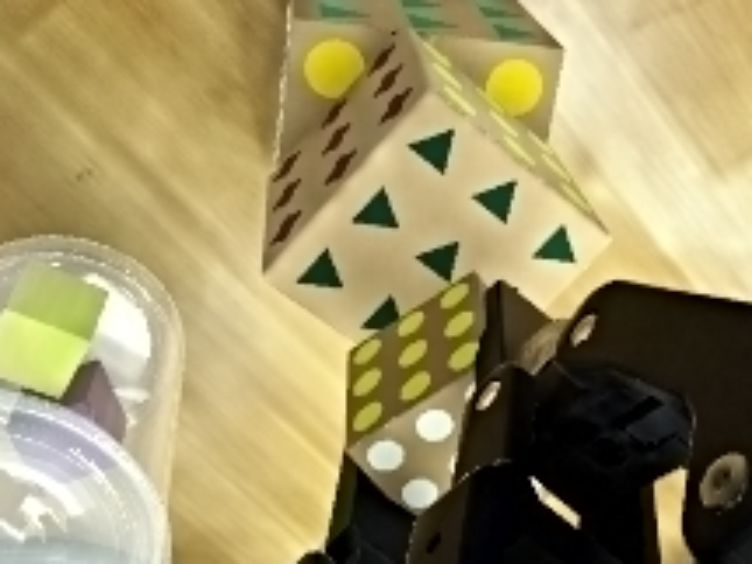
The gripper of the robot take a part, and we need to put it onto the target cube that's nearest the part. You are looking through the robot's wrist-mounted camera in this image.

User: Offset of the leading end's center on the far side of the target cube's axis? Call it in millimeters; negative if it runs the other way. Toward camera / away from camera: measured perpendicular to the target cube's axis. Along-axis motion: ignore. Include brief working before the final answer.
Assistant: Leading end at (453, 363), target cube at (441, 260)
Gap along the axis ≈ 21.7 mm
Pushed straight on, it lands at (438, 307)
Its miss has a component of 44.5 px further from the camera
Scale that way ≈ 4.16 px/mm
Offset = 44.5 / 4.16 = 10.7 mm
Answer: 10.7
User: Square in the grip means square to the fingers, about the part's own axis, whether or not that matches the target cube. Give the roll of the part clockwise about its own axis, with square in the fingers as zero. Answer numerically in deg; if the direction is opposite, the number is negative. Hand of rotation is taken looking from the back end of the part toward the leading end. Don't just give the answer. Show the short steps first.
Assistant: Across its leading end, its midline runs from (391, 402) to (517, 323)
Square in the fingers, that would run from (403, 413) to (505, 311)
So it's rolled about 14° clockwise
Answer: 14
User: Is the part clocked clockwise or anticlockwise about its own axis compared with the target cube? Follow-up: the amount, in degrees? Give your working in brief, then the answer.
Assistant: Across its leading end, its midline runs from (391, 402) to (517, 323)
Matched to the target cube, that would run from (402, 412) to (506, 312)
So it's rolled about 13° clockwise
Answer: 13° clockwise
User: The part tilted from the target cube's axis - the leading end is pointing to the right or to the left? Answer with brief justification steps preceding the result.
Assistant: Leading end at (453, 363)
10 mm back along its center line: (458, 394)
If it were straight, that would be at (461, 393)
The difference has a component of 3.8 px to the left
At about 5.45 px/mm, that's 3.8 / 5.45 = 0.7 mm
Its back end leans asin(0.7 / 10) = 4° that way, so its leading end points to the right
Answer: Right
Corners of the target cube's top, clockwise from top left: (432, 87), (615, 241), (449, 411), (258, 279)
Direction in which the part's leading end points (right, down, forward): [-0.08, -0.37, 0.93]
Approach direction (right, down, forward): [-0.15, -0.35, 0.92]
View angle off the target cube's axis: 28°
